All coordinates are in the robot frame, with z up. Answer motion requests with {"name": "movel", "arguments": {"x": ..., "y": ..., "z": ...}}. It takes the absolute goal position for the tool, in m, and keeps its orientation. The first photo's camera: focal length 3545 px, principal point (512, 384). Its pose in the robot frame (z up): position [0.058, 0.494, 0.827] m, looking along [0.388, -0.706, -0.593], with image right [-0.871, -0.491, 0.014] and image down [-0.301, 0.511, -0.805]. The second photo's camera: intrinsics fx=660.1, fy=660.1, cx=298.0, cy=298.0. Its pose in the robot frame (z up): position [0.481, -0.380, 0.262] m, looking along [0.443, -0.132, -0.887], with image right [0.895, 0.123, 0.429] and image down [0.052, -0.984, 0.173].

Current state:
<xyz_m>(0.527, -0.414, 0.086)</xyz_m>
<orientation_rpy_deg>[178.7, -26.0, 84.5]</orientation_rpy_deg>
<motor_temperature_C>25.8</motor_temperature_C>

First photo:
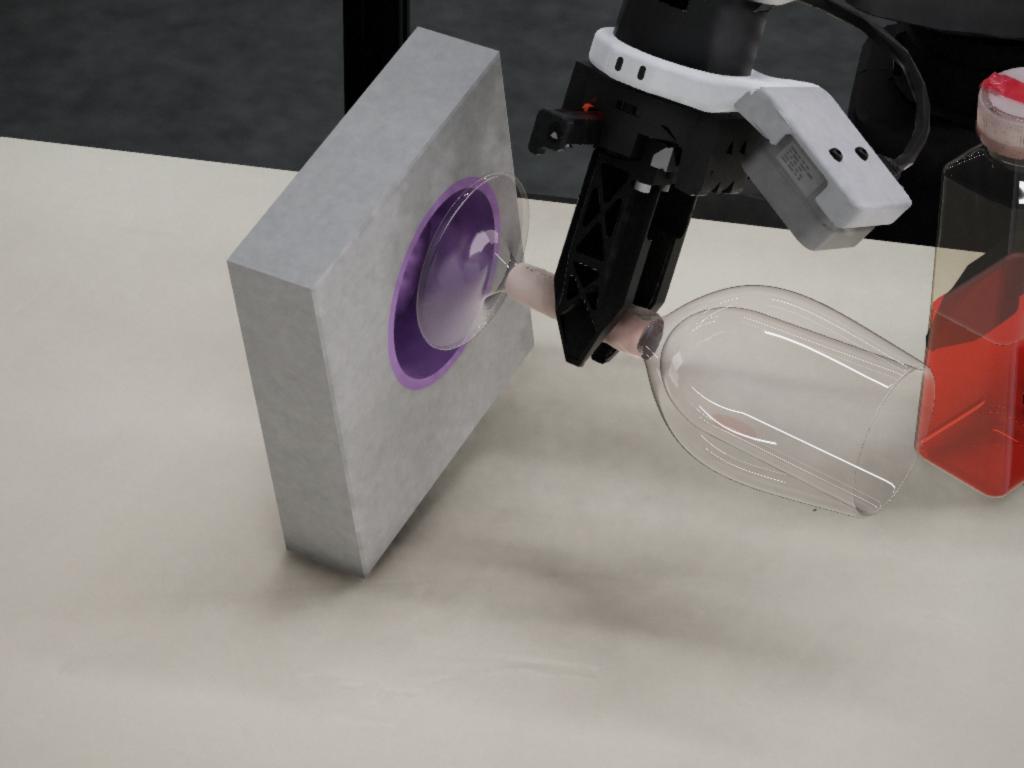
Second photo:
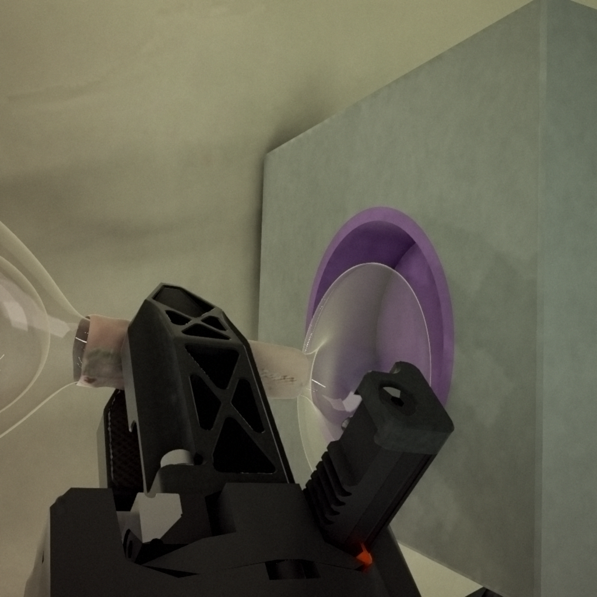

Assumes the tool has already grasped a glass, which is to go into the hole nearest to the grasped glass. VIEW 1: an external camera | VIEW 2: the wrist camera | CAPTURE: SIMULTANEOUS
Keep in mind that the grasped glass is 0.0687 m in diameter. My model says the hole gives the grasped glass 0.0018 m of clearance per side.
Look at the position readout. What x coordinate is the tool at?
0.527
